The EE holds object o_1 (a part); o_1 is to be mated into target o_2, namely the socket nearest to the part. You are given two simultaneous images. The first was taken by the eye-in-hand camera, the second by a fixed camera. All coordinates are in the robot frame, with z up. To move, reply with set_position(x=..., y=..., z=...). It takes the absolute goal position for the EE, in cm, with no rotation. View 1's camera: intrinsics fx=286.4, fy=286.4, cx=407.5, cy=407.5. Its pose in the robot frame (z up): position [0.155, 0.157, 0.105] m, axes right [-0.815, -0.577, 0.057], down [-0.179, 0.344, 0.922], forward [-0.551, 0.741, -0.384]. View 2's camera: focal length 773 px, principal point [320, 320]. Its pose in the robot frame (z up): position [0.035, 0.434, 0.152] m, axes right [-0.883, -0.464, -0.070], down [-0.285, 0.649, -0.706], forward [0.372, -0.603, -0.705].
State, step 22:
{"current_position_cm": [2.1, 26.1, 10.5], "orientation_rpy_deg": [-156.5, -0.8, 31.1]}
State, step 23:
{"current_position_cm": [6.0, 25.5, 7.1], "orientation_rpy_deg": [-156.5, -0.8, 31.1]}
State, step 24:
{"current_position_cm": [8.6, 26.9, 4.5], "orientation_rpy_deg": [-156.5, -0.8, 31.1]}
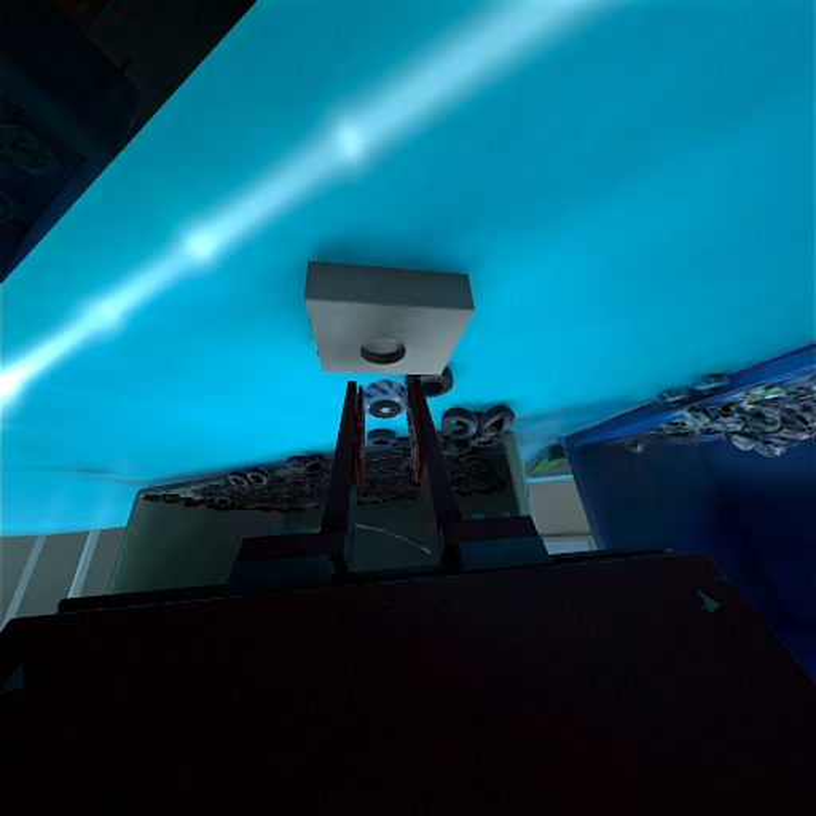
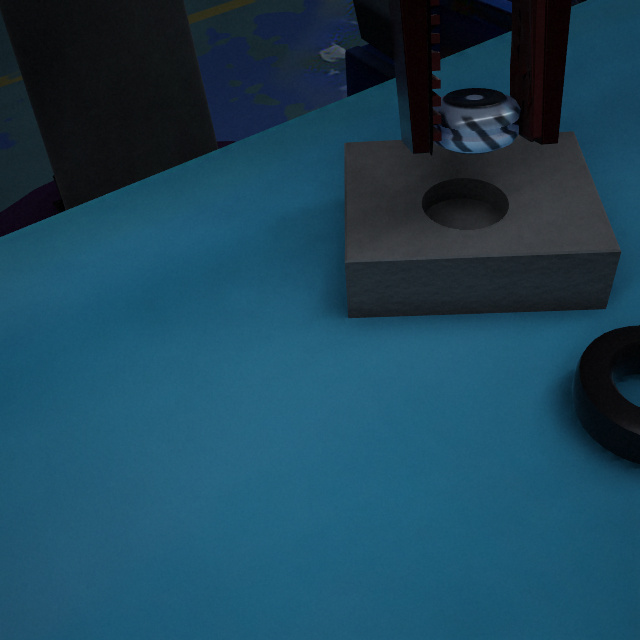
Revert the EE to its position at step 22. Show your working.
Now at [8.6, 26.9, 4.5]
Move by [-6.5, -0.8, 6.0]
x: 8.6 - 6.5 = 2.1
y: 26.9 - 0.8 = 26.1
z: 4.5 + 6.0 = 10.5
Answer: set_position(x=2.1, y=26.1, z=10.5)
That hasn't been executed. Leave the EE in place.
set_position(x=8.6, y=26.9, z=4.5)
